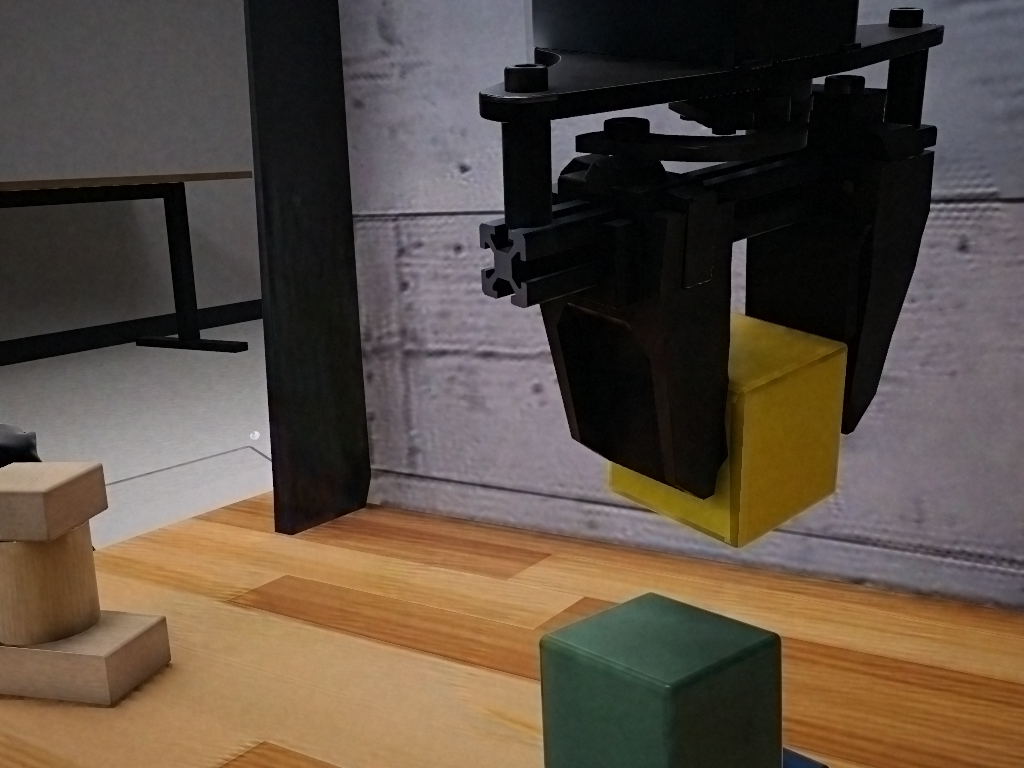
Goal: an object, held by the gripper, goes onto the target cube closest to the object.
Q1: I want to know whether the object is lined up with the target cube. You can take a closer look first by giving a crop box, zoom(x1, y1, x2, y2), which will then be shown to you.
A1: zoom(470, 228, 1010, 768)
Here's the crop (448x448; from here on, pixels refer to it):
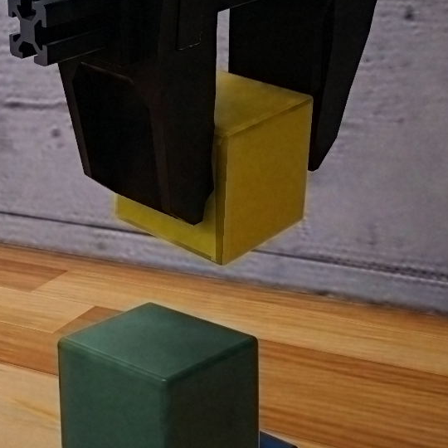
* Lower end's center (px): (208, 220)
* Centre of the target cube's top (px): (156, 336)
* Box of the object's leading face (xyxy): [109, 177, 307, 271]
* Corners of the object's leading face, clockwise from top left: (109, 220), (197, 177), (307, 219), (221, 271)
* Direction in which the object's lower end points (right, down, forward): [0.04, 0.92, 0.39]
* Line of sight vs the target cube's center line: 66.8°
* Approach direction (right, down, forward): [0.05, 0.98, 0.19]
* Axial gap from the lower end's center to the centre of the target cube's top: 19.2 mm
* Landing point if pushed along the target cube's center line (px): (209, 303)

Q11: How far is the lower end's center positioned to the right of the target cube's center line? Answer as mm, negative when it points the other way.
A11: 11.3

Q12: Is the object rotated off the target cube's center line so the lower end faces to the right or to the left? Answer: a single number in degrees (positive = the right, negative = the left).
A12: -2.5

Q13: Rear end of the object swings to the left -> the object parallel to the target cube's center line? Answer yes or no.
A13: Yes

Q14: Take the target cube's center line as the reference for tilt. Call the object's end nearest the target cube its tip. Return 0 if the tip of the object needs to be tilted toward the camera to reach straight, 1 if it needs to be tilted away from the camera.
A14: 0

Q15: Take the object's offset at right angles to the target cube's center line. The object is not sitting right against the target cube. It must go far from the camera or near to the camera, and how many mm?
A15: Near to the camera, by 17.9 mm.

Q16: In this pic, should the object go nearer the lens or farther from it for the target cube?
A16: Nearer
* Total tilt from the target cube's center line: 12.0°
